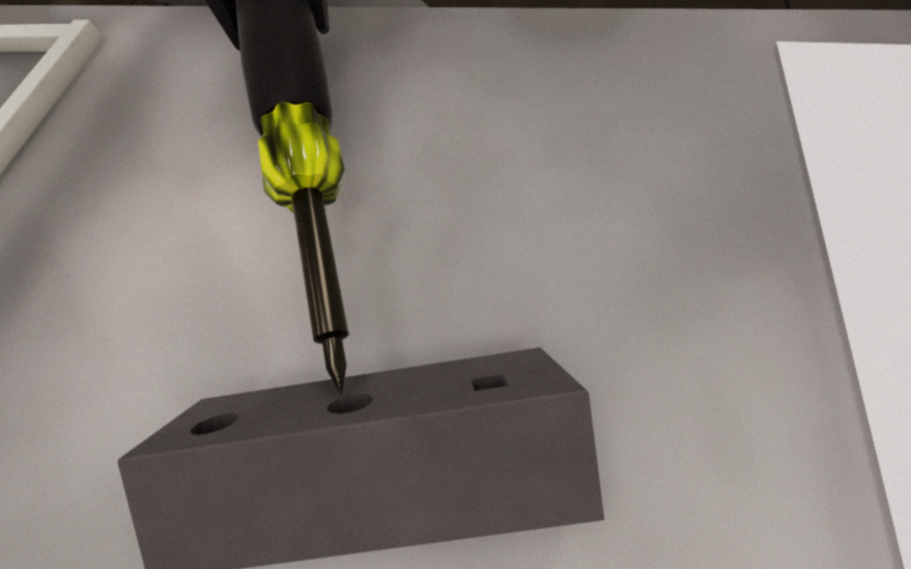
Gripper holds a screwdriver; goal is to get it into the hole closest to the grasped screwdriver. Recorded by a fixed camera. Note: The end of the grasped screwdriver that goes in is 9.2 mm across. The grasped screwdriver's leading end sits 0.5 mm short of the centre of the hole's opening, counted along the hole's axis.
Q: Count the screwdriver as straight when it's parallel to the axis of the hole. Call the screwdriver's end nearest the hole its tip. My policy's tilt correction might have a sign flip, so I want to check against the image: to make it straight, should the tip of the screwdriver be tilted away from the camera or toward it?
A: The tip should be tilted away from the camera.

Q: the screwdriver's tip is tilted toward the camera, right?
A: yes

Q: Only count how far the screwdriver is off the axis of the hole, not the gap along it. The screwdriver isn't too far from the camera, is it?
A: Yes, it is.

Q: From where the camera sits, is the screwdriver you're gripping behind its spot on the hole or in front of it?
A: Behind
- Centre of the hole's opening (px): (350, 403)
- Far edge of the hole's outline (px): (348, 395)
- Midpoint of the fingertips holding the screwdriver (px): (285, 42)
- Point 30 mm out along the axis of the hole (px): (325, 274)
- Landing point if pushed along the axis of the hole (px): (341, 397)
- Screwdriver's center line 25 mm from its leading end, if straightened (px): (322, 293)
